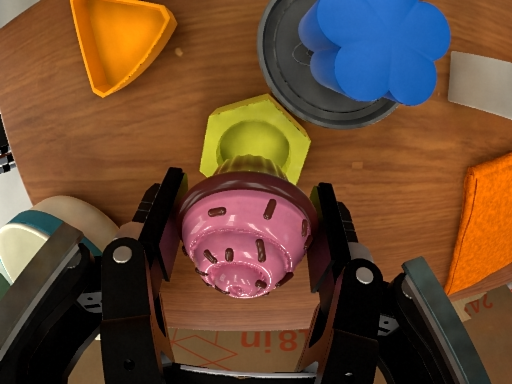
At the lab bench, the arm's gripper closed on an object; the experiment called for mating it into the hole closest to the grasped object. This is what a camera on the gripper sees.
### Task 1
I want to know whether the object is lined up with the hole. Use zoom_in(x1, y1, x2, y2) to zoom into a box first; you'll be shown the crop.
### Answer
zoom_in(150, 70, 420, 340)
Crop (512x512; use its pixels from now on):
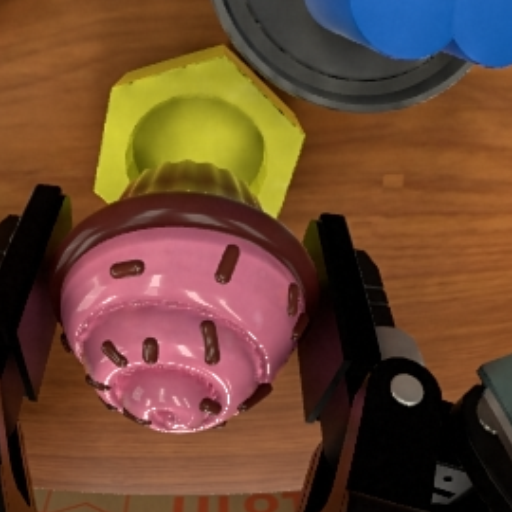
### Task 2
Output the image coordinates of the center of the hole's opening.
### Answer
[196, 163]
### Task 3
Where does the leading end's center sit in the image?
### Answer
[189, 218]
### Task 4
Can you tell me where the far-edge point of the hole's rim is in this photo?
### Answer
[187, 226]
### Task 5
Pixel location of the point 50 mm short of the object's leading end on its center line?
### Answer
[175, 418]
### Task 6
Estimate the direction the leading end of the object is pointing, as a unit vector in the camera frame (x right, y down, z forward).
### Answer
[0.03, -0.66, 0.75]
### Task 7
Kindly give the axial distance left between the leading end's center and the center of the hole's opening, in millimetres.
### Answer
29.8 mm
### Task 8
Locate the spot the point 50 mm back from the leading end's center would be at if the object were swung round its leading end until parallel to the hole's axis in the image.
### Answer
[169, 375]
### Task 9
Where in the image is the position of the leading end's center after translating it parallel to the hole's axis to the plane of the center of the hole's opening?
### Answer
[195, 171]
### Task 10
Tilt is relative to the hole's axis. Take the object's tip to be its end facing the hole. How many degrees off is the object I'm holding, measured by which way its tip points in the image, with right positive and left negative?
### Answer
-2.0°
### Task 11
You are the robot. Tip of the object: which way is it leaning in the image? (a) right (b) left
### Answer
b
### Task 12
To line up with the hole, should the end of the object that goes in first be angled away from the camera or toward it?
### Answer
away
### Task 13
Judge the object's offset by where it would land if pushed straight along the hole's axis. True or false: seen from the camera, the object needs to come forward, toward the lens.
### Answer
True
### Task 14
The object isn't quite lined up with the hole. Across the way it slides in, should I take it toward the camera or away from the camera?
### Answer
toward
